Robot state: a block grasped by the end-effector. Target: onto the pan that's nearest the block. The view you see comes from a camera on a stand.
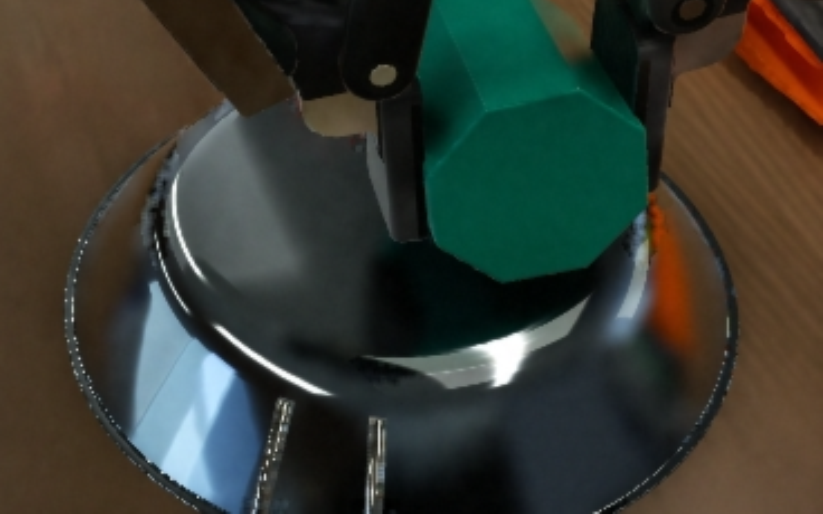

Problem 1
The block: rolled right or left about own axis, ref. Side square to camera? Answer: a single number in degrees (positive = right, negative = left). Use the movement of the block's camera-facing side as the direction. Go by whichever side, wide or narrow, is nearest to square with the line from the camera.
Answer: 14
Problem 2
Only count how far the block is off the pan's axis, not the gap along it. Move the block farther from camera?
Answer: Yes
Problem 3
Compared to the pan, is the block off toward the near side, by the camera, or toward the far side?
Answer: Toward the near side, 8.3 mm.
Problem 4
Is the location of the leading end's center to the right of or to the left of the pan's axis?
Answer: right
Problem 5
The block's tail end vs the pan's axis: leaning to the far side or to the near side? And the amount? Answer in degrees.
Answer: far side, 4 degrees
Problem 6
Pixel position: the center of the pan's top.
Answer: [399, 188]
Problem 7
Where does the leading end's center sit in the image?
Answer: [514, 209]
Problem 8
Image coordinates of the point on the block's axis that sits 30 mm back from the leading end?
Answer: [508, 74]
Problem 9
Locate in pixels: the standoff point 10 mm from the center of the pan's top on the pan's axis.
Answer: [400, 149]
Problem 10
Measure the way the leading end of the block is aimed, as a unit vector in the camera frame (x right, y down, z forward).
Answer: [0.14, 0.81, 0.57]
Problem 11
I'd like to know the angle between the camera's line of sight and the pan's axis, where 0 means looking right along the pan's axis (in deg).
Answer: 48 degrees
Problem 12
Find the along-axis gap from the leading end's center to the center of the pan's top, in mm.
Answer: 4.3 mm
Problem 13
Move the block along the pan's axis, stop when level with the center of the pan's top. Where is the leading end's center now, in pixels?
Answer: [512, 226]
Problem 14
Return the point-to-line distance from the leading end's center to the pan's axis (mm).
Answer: 23.5 mm
